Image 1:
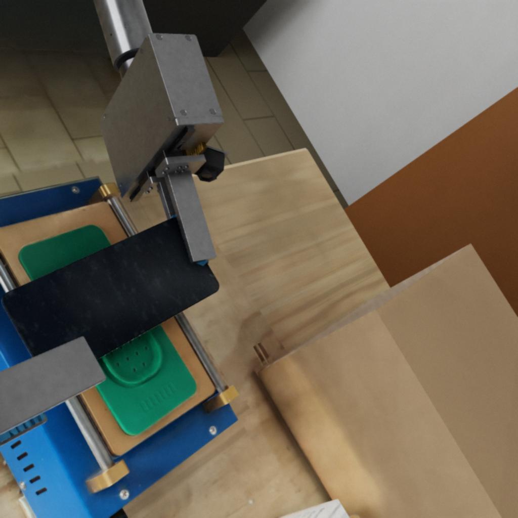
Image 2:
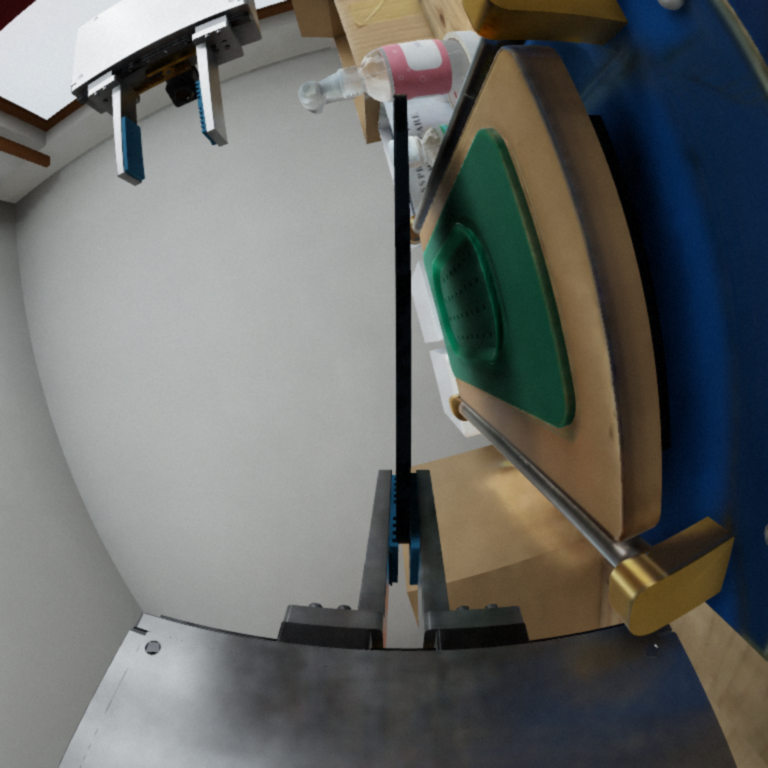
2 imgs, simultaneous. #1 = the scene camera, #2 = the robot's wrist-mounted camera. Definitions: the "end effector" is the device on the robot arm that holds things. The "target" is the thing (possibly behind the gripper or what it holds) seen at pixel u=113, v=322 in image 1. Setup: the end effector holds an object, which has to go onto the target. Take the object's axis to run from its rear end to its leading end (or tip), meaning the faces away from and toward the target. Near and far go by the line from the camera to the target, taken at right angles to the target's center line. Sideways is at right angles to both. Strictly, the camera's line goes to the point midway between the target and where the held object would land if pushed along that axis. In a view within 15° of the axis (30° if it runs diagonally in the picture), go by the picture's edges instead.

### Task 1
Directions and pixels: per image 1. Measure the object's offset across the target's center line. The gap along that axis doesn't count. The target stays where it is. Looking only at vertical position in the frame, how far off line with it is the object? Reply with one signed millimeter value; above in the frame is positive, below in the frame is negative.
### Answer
+14.7 mm
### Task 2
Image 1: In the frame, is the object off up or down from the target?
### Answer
up
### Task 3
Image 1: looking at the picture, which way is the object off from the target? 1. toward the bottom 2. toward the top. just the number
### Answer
2
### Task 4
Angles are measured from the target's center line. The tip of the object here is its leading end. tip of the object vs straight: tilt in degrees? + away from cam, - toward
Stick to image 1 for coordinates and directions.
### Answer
+15°
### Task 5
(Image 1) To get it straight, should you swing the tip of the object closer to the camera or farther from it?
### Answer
closer
